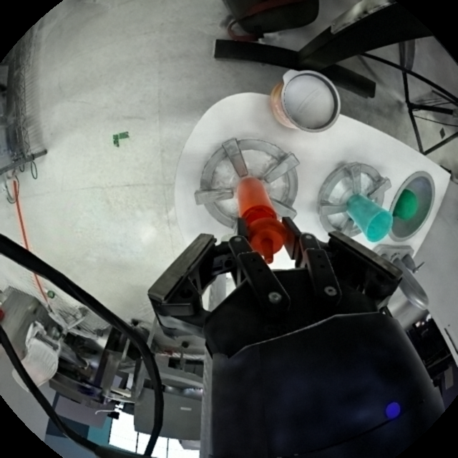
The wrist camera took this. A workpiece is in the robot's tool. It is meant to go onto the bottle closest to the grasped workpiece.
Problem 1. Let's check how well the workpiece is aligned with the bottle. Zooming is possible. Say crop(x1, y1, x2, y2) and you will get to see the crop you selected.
crop(220, 200, 320, 300)
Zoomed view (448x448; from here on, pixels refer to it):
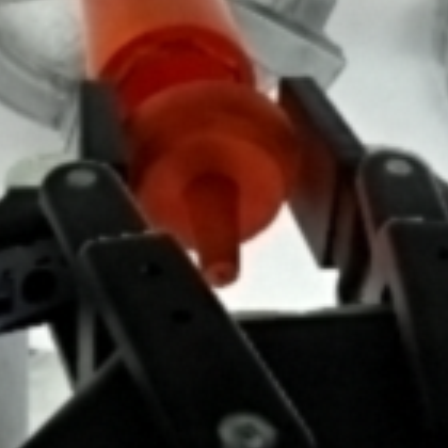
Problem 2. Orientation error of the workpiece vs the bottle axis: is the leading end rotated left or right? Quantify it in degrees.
3° right
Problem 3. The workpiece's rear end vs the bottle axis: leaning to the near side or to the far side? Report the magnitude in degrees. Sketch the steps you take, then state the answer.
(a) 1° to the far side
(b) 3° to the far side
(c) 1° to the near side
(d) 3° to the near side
Leading end at (203, 156)
30 mm back along its center line: (227, 269)
If it were straight, that would be at (233, 261)
The difference has a component of 6.6 px to the far side
At about 4.52 px/mm, that's 6.6 / 4.52 = 1.5 mm
Its rear end leans asin(1.5 / 30) = 3° that way, so its leading end points to the near side
Answer: b
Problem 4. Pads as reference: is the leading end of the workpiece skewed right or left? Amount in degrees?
1° right
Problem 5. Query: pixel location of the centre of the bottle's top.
(177, 108)
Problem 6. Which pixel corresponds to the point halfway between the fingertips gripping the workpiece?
(193, 120)
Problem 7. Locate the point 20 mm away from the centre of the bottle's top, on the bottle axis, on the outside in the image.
(193, 164)
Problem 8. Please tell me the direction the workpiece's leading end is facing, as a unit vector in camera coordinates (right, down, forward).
[0.01, -0.59, 0.81]
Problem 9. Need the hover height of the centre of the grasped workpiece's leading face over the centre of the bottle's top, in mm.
18.1
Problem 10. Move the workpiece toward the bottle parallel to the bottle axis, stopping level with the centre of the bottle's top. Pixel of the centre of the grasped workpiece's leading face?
(188, 106)
